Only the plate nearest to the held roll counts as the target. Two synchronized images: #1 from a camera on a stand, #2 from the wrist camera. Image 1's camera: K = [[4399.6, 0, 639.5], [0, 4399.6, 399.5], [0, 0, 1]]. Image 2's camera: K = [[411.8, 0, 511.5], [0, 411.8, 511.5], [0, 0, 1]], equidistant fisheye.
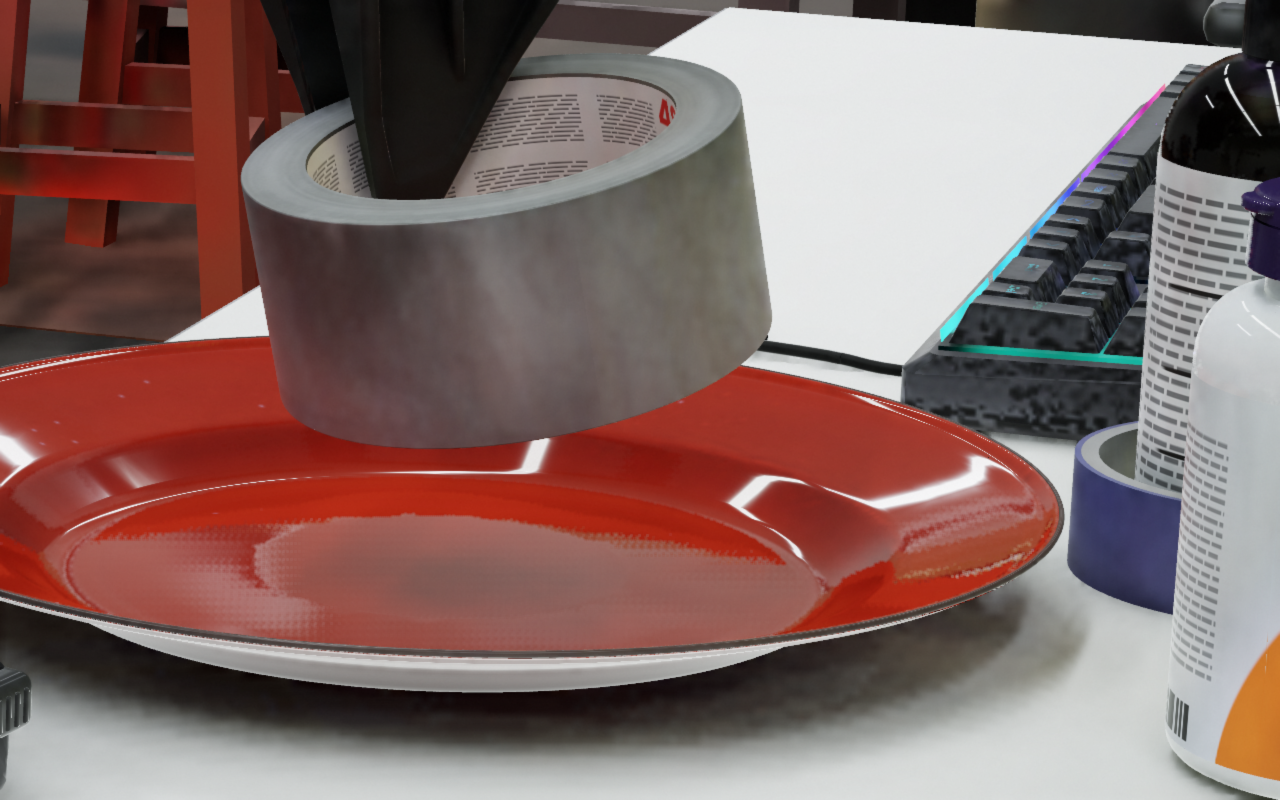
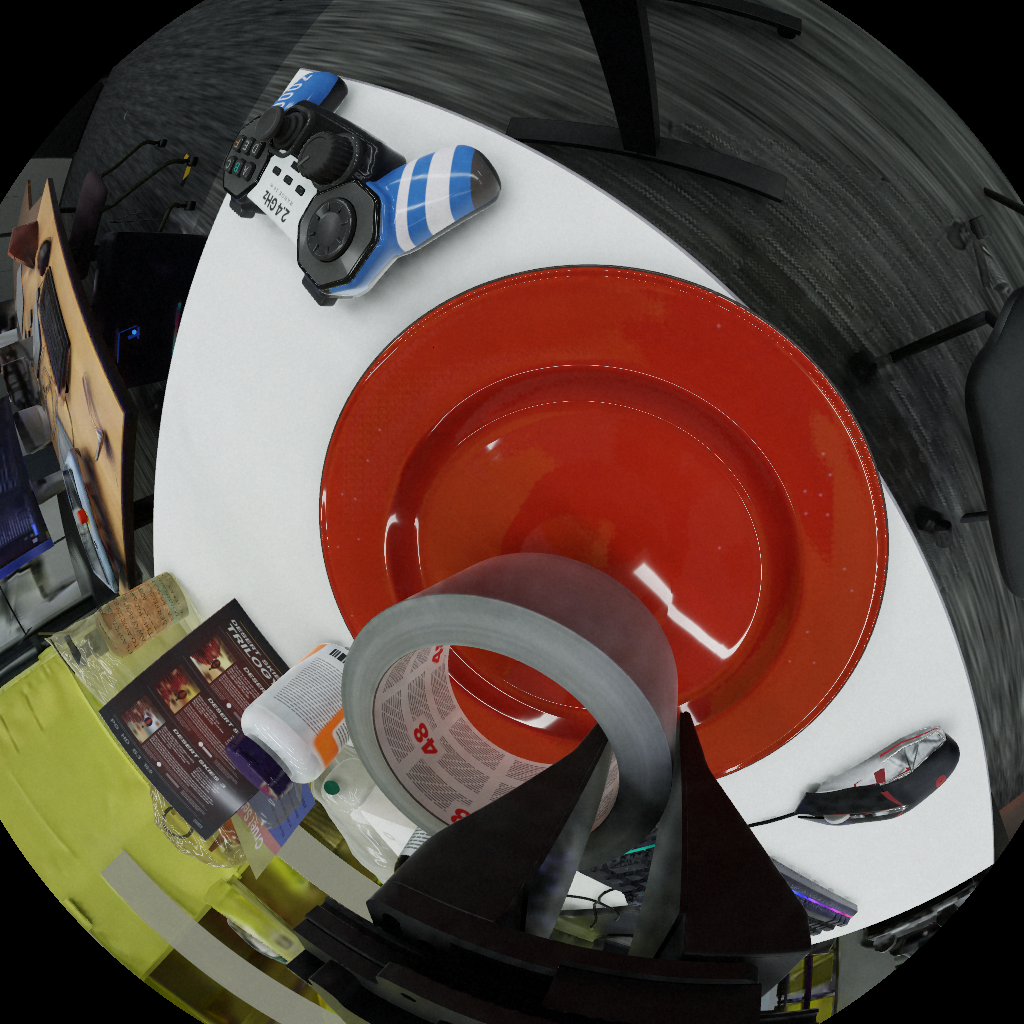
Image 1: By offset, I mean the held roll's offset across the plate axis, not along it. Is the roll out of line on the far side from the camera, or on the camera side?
On the far side from the camera, 1 mm.
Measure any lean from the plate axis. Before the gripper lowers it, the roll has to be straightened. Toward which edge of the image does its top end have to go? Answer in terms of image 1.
Right
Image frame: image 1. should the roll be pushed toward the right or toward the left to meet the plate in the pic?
toward the left
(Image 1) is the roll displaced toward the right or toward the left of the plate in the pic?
toward the right
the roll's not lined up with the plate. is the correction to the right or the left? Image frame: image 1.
to the left
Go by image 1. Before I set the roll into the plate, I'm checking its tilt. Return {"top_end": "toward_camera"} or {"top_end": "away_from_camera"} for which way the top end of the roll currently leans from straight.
{"top_end": "toward_camera"}
